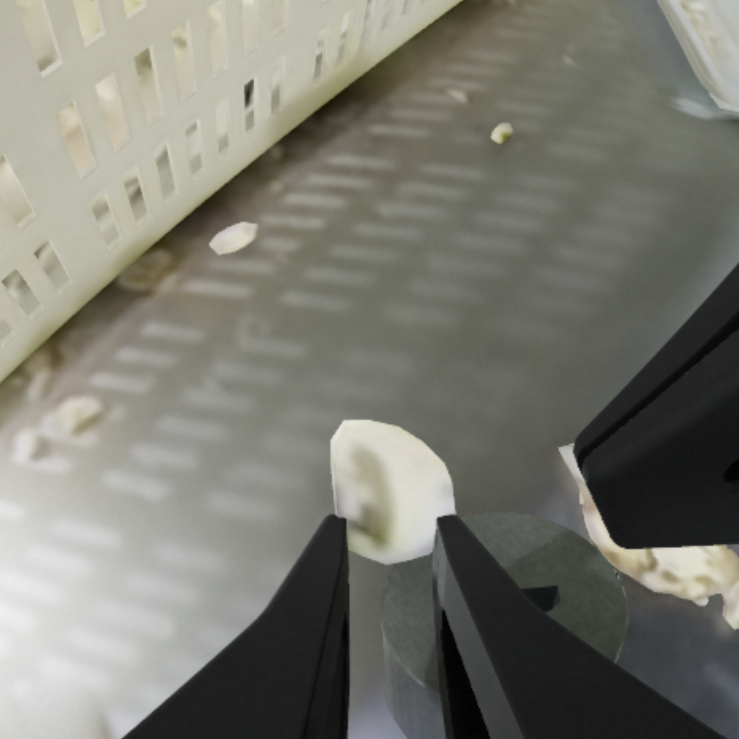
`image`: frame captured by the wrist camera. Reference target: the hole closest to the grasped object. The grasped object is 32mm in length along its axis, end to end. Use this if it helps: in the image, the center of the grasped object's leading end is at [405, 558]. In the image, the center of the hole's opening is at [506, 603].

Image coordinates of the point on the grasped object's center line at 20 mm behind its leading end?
[385, 477]
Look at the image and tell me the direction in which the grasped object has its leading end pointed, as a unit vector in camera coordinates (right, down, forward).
[0.12, 0.82, 0.57]
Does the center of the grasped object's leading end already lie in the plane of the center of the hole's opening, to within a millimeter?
No
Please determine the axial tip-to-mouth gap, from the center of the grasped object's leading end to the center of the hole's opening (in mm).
29.6
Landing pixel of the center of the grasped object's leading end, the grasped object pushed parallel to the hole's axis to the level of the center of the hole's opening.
[408, 650]
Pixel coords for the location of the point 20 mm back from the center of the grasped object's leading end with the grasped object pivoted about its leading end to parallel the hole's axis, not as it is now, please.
[402, 473]
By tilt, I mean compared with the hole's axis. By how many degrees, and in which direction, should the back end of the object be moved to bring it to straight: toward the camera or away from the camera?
2.5°, away from the camera
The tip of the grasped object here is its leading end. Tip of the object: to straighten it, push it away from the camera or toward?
Toward
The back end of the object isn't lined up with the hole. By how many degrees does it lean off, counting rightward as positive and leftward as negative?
-6.5°
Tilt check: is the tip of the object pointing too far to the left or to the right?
right
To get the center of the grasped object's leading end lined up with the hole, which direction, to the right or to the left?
Right
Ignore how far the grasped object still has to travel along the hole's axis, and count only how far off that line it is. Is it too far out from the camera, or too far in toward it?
Too far in toward the camera, 12.4 mm.
